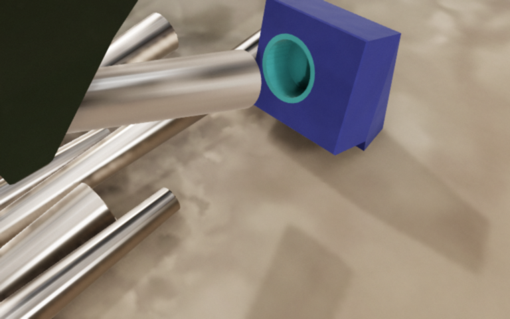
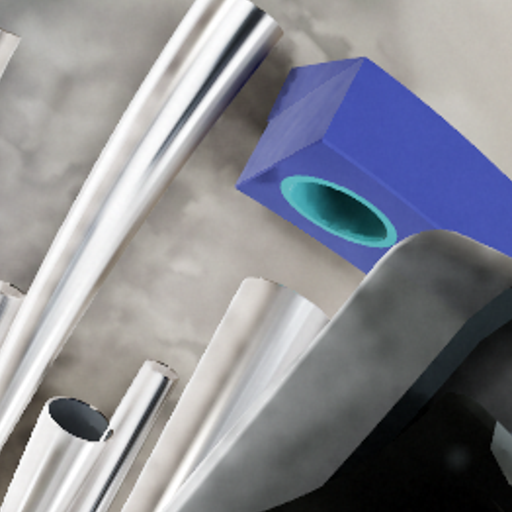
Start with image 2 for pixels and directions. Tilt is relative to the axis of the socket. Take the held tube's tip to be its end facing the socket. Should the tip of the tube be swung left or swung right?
It should be swung left.
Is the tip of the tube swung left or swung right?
It's swung right.
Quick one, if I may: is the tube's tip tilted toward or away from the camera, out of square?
Away
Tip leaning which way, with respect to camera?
Away from the camera.
